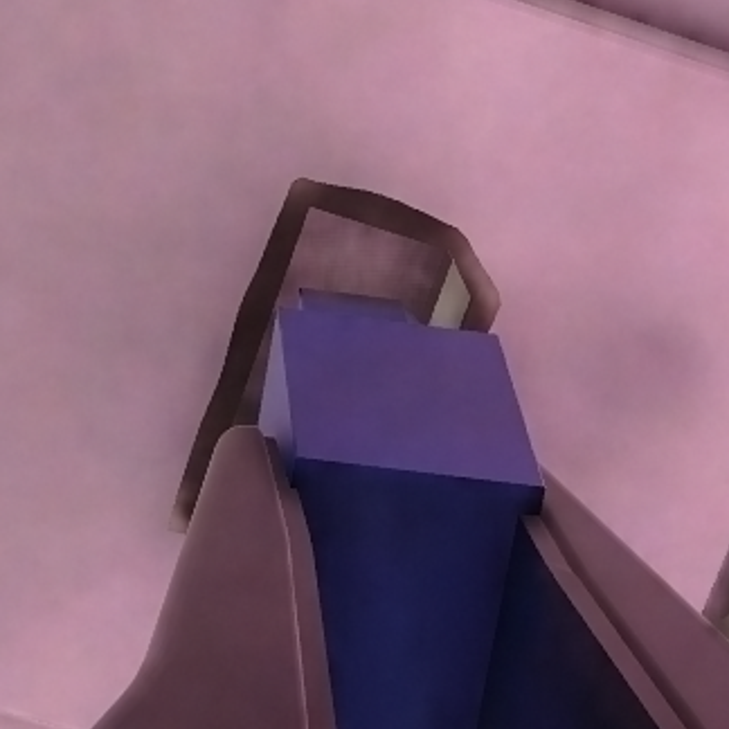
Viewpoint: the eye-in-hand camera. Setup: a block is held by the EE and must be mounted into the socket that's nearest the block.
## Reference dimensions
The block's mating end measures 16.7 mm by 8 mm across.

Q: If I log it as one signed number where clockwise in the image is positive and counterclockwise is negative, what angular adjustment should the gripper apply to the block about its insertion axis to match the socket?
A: 11°

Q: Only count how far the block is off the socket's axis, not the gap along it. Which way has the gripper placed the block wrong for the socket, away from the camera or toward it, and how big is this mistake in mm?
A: Away from the camera, 1.8 mm.

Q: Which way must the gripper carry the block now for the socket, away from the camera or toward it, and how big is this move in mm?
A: Toward the camera, 1.8 mm.

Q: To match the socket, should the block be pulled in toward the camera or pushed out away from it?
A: Pulled in

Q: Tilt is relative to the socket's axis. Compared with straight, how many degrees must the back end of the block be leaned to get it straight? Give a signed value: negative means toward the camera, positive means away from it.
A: -6°

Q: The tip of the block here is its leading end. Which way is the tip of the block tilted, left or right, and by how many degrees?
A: Right, 3 degrees

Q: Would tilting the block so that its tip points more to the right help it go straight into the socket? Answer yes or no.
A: no
